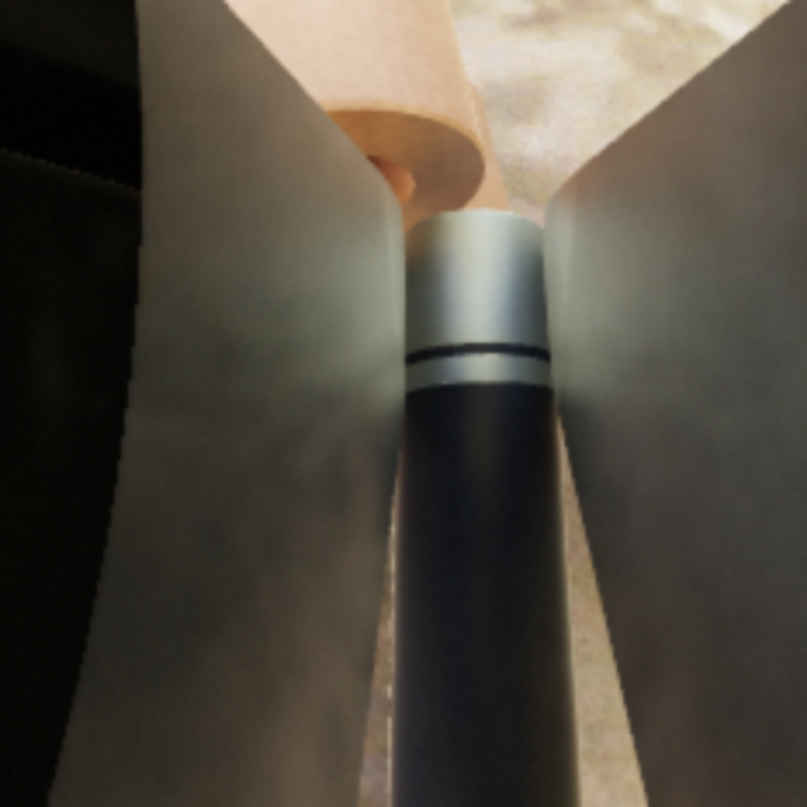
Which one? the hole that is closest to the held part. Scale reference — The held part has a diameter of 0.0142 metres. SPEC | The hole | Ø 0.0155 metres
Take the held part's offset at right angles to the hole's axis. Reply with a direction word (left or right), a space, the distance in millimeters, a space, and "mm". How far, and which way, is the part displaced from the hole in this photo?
right 12.7 mm
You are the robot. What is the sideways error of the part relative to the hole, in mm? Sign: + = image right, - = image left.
+12.7 mm
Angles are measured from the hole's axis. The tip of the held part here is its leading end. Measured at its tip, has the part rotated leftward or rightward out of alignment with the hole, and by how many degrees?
Rightward, 11°
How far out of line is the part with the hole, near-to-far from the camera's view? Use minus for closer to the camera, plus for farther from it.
+4.5 mm
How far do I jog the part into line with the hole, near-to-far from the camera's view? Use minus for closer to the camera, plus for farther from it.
-4.5 mm
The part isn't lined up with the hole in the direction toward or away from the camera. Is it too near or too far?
Too far
